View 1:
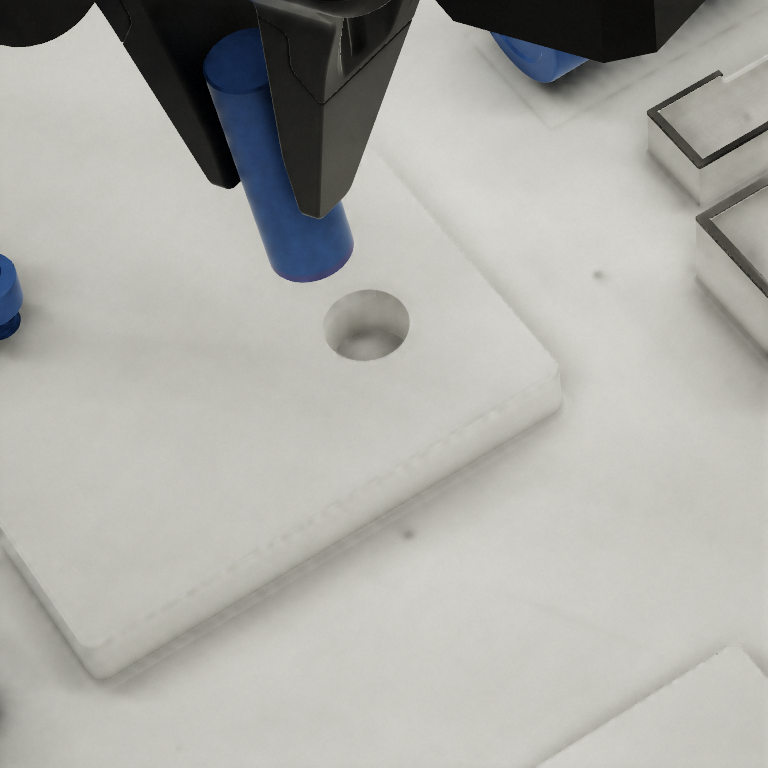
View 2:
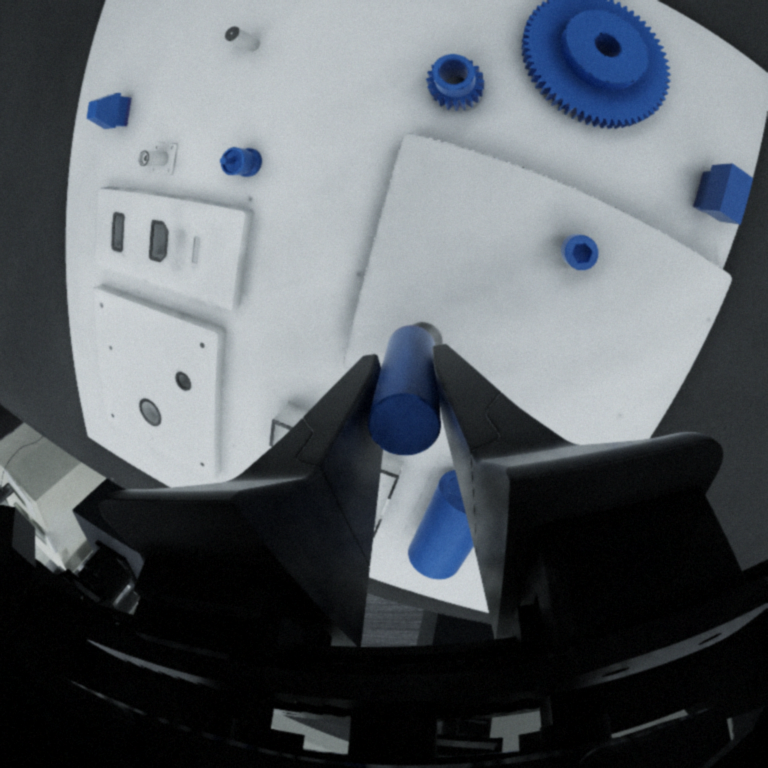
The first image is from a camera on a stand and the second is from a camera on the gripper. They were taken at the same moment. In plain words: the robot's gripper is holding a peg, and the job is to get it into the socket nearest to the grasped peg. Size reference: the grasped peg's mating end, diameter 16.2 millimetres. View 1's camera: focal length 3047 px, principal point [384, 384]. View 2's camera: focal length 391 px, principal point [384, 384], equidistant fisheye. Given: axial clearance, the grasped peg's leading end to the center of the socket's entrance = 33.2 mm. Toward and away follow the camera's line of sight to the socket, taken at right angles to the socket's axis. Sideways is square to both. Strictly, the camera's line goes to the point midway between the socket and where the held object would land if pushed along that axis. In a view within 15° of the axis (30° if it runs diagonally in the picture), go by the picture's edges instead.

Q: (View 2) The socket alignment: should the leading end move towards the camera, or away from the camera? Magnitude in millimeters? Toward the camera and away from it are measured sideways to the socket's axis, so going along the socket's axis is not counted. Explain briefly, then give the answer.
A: View 2: leading end at [411, 347], socket at [422, 341]
View 1: leading end at [311, 251], socket at [365, 324]
Let g be the gap along the axis, d the offset away from view 2's camera, and s the offset to the right in view 2
s ≈ -2.9 mm
In view 2 it looks 3.4 mm out along the axis: 0.36 g + 0.93 d + 0.02 s = 3.4
In view 1 it looks 14.8 mm out along the axis: 0.59 g + 0.27 d + 0.76 s = 14.8
Solving: g = 33.0 mm, d = -9.0 mm
Answer: 9.0 mm away
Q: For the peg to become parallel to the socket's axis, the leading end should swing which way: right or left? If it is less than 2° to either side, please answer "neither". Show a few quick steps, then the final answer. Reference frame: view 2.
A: Leading end at [411, 347]
50 mm back along its center line: [407, 426]
If it were straight, that would be at [373, 425]
The difference has a component of 31.0 px right
At about 4.54 px/mm, that's 31.0 / 4.54 = 6.8 mm
Its tail end leans asin(6.8 / 50) = 8° that way, so its leading end points left
Answer: Right
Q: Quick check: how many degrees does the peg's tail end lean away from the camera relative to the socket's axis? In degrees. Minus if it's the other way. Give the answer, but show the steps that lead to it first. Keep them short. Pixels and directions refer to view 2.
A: If it were straight, the peg would be seen about 23° from end-on
It's seen about 20° from end-on
Its tail end leans 23 - 20 = 3° towards the camera, so its leading end points away from the camera
Answer: -3
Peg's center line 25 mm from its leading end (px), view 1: [279, 158]
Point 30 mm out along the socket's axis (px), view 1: [350, 230]
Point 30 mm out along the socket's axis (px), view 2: [410, 369]
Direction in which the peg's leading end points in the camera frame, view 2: [0.08, -0.43, 0.90]
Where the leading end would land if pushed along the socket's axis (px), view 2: [424, 319]
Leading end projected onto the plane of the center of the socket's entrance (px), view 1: [330, 354]
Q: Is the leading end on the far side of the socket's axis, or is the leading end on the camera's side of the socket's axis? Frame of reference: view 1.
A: Camera's side
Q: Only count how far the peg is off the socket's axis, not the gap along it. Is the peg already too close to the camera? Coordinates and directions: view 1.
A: Yes
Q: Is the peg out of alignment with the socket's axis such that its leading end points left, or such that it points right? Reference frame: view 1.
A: Right
